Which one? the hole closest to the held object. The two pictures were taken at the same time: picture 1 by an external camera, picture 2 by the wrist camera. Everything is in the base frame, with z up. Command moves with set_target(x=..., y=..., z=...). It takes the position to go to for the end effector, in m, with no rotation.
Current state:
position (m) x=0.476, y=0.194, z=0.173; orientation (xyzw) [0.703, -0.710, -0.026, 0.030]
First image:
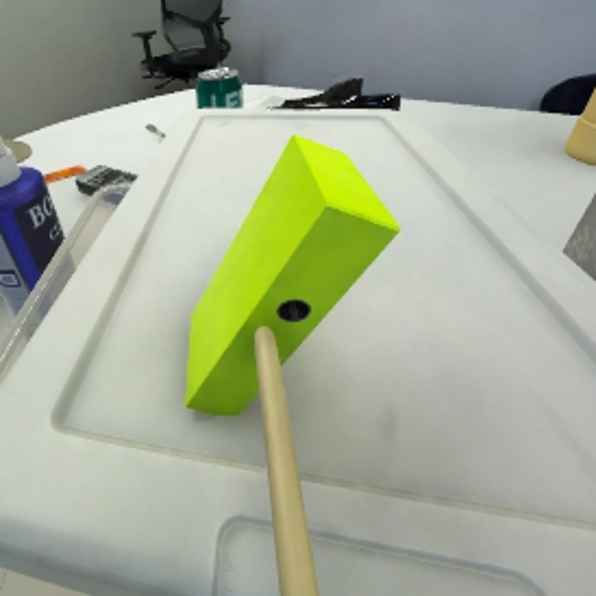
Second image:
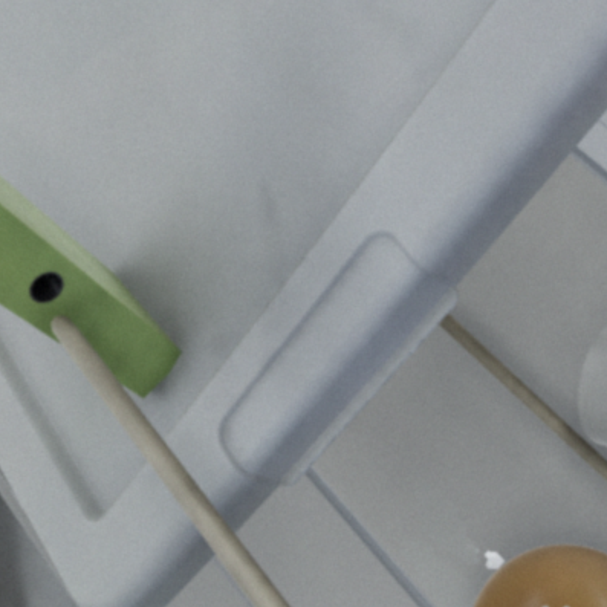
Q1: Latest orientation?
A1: [0.703, -0.710, -0.026, 0.030]
